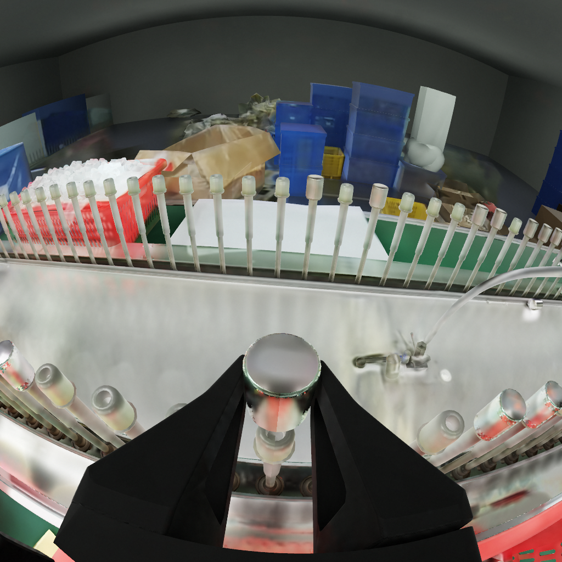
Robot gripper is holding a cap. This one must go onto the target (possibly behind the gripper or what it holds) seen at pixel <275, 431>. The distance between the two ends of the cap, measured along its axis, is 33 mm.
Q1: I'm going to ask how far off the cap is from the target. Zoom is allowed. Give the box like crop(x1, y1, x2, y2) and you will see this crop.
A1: crop(180, 340, 330, 490)
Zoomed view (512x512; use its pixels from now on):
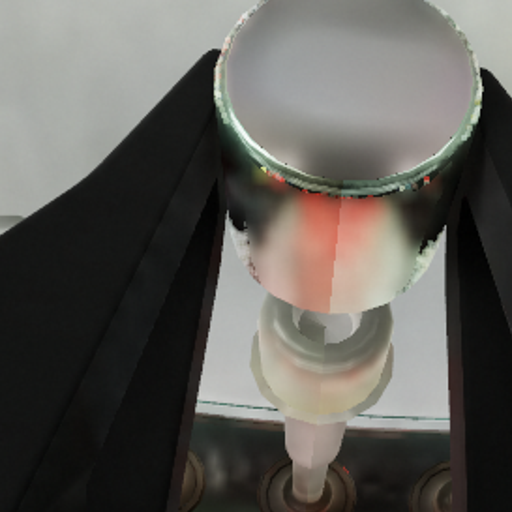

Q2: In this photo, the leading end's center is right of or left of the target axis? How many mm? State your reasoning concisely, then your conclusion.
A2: Leading end at (335, 216), target at (327, 311)
Gap along the axis ≈ 31.5 mm
Pushed straight on, it lands at (326, 297)
Its miss has a component of 2.4 px left
Scale that way ≈ 6.8 px/mm
Offset = 2.4 / 6.8 = 0.4 mm
Final answer: Left, 0.4 mm

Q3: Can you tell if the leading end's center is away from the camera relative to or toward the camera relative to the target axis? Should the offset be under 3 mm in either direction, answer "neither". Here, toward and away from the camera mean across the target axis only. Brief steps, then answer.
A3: Leading end at (335, 216), target at (327, 311)
Gap along the axis ≈ 31.5 mm
Pushed straight on, it lands at (326, 297)
Its miss has a component of 13.4 px away from the camera
Scale that way ≈ 6.17 px/mm
Offset = 13.4 / 6.17 = 2.2 mm
Final answer: neither

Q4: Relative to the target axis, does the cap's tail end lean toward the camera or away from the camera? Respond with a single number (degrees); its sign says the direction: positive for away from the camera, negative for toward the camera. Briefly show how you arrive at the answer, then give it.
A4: If it were straight, the cap would be seen about 24° from end-on
It's seen about 25° from end-on
Its tail end leans 25 - 24 = 1° away from the camera, so its leading end points toward the camera
Final answer: 1
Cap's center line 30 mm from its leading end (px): (348, 84)
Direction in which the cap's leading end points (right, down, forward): [-0.05, 0.76, 0.64]
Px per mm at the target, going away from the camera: 6.2
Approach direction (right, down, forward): [-0.05, 0.74, 0.67]
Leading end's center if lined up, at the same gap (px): (336, 233)
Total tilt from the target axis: 2°
